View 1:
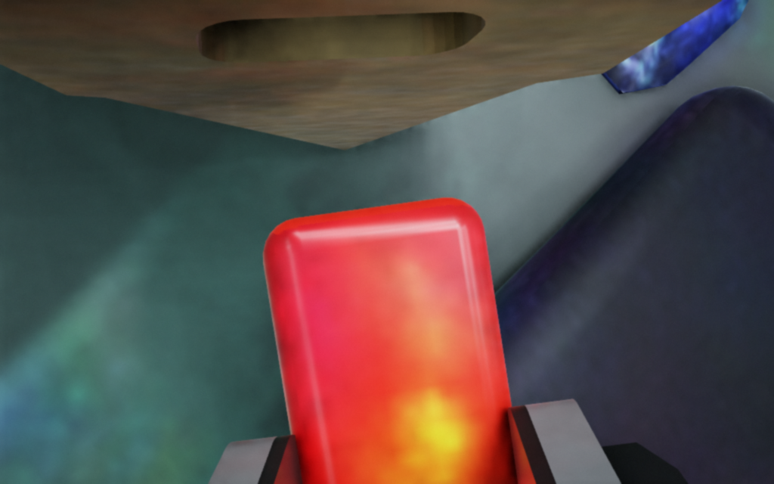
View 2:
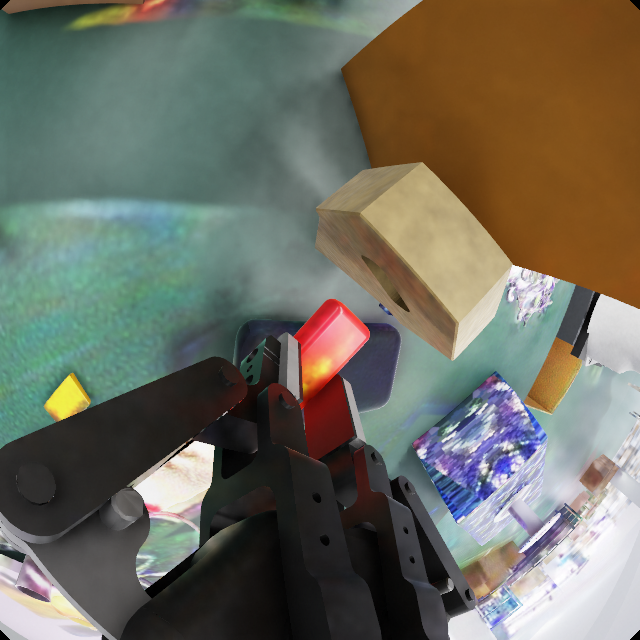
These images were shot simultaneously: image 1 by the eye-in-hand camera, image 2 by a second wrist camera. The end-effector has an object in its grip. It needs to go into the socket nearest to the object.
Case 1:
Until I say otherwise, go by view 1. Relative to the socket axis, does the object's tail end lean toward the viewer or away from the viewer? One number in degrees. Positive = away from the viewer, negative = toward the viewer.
-0.5
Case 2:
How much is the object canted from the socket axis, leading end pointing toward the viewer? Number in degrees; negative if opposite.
-0.5
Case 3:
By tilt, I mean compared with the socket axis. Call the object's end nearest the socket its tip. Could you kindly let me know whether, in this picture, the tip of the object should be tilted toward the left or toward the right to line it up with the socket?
The tip should be tilted toward the right.
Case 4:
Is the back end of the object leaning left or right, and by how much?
Right, 5.9°
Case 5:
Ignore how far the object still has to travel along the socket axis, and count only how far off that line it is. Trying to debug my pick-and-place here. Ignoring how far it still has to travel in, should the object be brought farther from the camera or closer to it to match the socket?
Closer
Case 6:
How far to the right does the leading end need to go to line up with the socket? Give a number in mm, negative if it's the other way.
-2.0
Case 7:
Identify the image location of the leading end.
(365, 207)
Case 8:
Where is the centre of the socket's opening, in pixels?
(338, 39)
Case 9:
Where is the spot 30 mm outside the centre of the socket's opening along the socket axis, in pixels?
(353, 324)
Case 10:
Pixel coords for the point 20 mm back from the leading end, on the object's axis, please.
(393, 385)
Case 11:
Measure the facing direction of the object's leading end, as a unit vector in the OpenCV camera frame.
[-0.16, -0.99, -0.02]
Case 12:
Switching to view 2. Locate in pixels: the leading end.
(353, 314)
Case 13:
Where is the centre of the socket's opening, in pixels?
(386, 284)
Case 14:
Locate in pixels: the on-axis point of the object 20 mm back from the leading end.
(321, 349)
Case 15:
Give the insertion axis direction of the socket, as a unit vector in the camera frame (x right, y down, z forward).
[0.74, -0.67, -0.01]
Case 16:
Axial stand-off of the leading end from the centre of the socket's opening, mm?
17.6 mm
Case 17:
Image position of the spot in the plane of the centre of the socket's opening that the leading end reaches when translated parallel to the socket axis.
(384, 285)
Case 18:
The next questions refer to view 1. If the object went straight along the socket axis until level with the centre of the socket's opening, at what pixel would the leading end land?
(356, 47)
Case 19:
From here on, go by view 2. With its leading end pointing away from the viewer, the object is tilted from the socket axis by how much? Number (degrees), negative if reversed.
-2.6
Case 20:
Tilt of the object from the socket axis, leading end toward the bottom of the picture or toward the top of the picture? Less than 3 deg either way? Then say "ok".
Up
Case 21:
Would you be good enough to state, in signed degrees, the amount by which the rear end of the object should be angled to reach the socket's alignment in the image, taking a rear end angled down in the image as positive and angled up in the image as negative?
-5.4°
